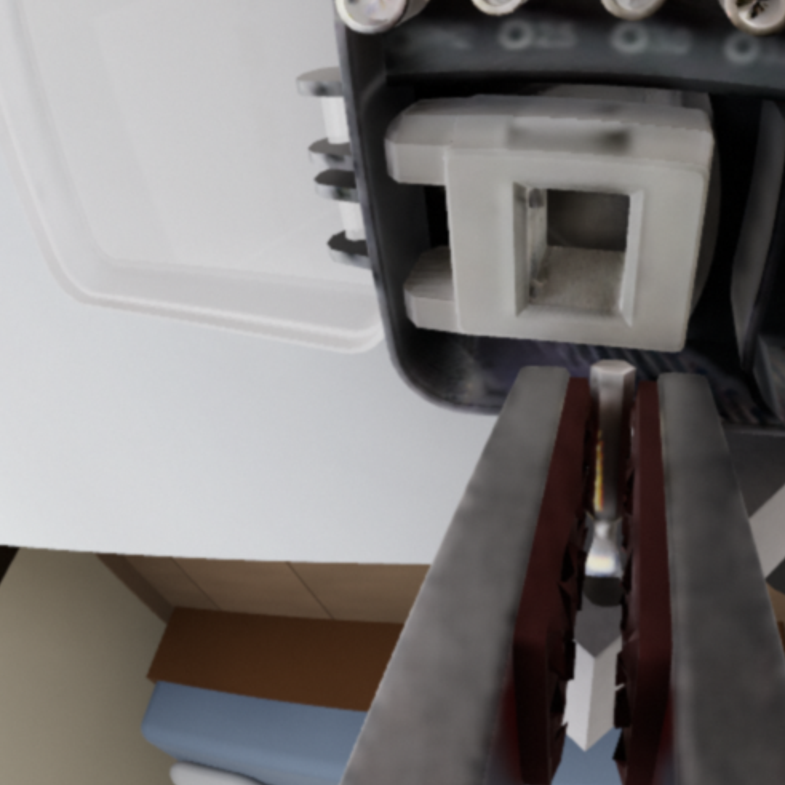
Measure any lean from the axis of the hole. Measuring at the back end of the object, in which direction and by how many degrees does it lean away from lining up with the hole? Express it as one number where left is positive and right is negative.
+2°
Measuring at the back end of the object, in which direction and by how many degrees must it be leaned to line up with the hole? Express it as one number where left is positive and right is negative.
-2°
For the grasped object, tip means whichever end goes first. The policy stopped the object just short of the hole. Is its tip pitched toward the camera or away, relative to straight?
Its tip is pitched toward the camera.
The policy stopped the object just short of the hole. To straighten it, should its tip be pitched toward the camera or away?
Its tip should be pitched away from the camera.
